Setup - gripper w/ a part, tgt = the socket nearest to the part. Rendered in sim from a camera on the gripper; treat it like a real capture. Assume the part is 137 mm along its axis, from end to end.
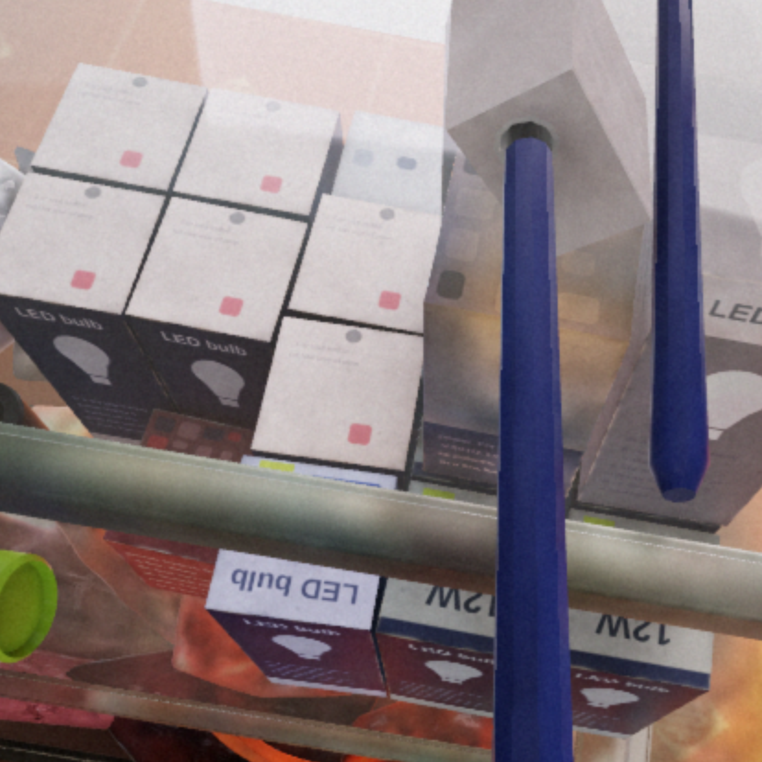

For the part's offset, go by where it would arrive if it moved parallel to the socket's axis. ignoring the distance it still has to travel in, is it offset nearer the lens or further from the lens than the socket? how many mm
nearer the lens, 6.2 mm

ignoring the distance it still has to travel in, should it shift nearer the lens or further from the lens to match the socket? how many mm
further from the lens, 6.2 mm

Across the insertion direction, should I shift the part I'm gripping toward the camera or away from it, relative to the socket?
I should shift it away from the camera.
